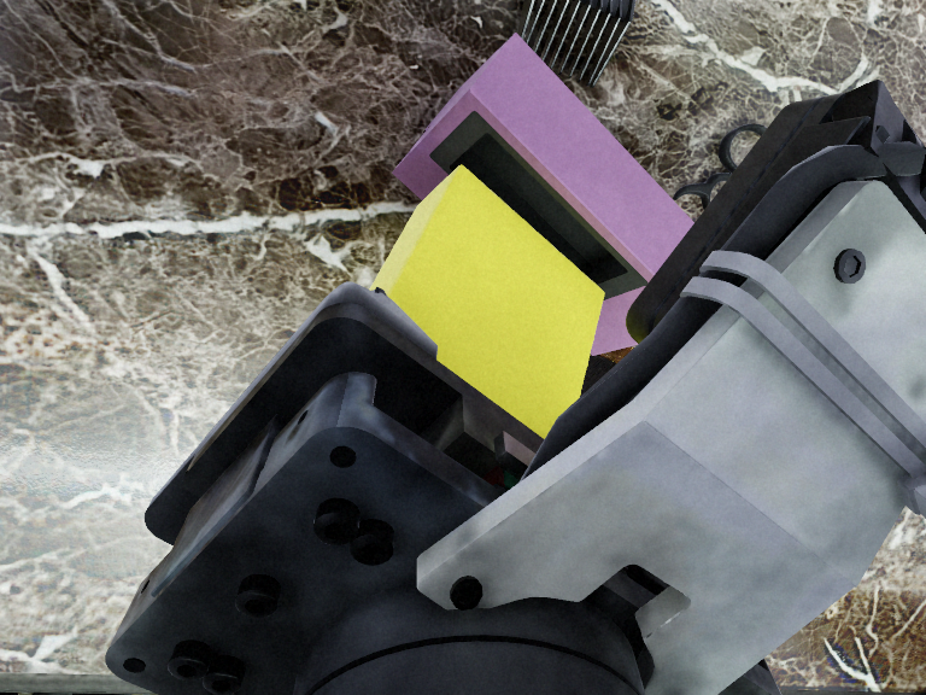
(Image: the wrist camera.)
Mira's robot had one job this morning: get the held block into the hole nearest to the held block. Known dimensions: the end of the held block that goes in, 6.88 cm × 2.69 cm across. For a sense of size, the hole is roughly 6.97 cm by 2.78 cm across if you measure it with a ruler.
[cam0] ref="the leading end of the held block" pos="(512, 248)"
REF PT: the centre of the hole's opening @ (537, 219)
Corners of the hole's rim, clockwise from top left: (448, 167), (487, 131), (629, 272), (579, 291)
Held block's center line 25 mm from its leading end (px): (493, 297)
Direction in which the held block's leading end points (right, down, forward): [0.30, -0.73, 0.61]
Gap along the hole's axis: 14.5 mm
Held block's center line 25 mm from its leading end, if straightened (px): (478, 300)
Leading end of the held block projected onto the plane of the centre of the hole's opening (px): (530, 220)
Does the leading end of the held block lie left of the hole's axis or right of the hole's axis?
Left
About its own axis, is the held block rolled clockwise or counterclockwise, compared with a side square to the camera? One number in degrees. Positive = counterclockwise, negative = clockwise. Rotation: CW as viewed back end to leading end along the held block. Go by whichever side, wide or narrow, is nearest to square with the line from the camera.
-25
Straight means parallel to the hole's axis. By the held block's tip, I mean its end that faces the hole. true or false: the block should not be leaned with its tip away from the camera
true
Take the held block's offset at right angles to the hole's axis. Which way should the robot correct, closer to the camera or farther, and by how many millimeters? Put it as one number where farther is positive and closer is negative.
-3.0 mm
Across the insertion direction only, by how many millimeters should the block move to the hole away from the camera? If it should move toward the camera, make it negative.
-3.0 mm
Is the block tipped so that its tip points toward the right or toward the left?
Its tip points toward the left.
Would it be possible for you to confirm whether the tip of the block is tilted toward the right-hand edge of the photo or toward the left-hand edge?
It is tilted toward the left-hand edge.
